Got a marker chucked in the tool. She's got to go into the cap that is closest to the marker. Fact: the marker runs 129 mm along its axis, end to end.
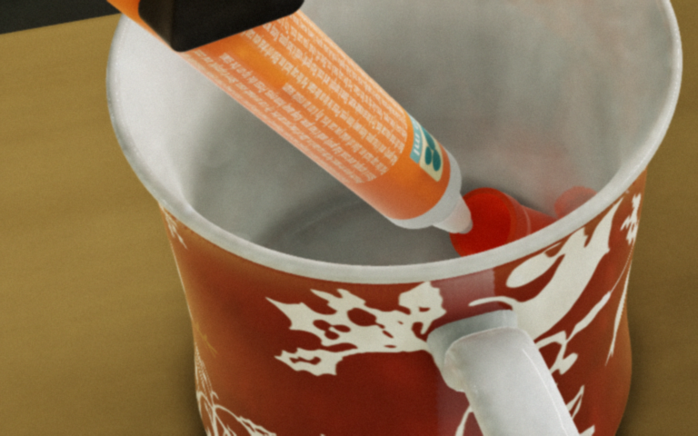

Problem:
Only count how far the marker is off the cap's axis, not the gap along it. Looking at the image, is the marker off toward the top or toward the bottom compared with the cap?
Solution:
It's off toward the bottom of the image.
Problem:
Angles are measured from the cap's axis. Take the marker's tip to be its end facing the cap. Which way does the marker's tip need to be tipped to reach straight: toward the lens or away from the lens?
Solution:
Toward the lens, by 6°.
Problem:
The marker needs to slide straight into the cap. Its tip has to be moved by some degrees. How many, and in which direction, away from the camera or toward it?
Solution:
6 degrees, toward the camera.
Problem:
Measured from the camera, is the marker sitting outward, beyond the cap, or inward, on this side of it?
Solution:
Outward
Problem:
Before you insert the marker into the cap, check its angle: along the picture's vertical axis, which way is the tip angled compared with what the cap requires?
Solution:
Down
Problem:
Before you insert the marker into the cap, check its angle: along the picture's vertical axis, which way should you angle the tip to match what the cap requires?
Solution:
Up
